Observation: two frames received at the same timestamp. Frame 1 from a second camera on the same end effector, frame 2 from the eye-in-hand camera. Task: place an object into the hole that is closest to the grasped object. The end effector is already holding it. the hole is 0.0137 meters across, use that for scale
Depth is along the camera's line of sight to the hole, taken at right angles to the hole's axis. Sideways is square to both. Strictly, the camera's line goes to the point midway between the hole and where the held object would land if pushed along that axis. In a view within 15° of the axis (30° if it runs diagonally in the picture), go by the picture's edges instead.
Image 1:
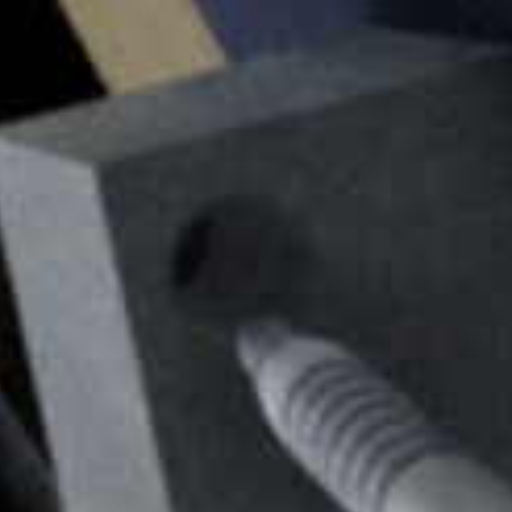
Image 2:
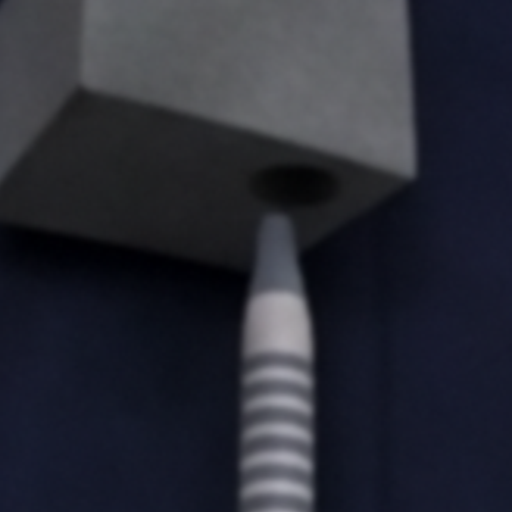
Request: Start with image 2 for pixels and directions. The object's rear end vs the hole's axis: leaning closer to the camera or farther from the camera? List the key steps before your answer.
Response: If it were straight, the object would be seen about 64° from end-on
It's seen about 55° from end-on
Its rear end leans 64 - 55 = 9° closer to the camera, so its leading end points farther from the camera
=> Closer
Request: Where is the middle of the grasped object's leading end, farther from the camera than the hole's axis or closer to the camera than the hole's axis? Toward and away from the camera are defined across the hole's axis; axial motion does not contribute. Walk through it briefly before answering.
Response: Image 2: leading end at [276, 218], hole at [294, 186]
Image 1: leading end at [258, 339], hole at [244, 268]
Let g be the gap along the axis, d the offset away from image 2's camera, and s the offset to the right in image 2
s ≈ -2.6 mm
In image 2 it looks 4.6 mm out along the axis: 0.89 g + 0.47 d = 4.6
In image 1 it looks 5.3 mm across the axis (down is positive): -0.9 d - 0.44 s = 5.3
Solving: g = 7.6 mm, d = -4.6 mm
=> Closer
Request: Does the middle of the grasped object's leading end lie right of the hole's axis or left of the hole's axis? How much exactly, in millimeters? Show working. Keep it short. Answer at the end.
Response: Leading end at [276, 218], hole at [294, 186]
Gap along the axis ≈ 7.6 mm
Pushed straight in, it lands at [275, 171]
Its miss has a component of 18.8 px left
Scale that way ≈ 7.26 px/mm
Offset = 18.8 / 7.26 = 2.6 mm
=> Left, 2.6 mm
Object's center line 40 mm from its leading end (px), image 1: [396, 472]
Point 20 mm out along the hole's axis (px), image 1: [330, 299]
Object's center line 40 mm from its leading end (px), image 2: [277, 476]
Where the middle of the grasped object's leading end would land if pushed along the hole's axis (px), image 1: [227, 326]
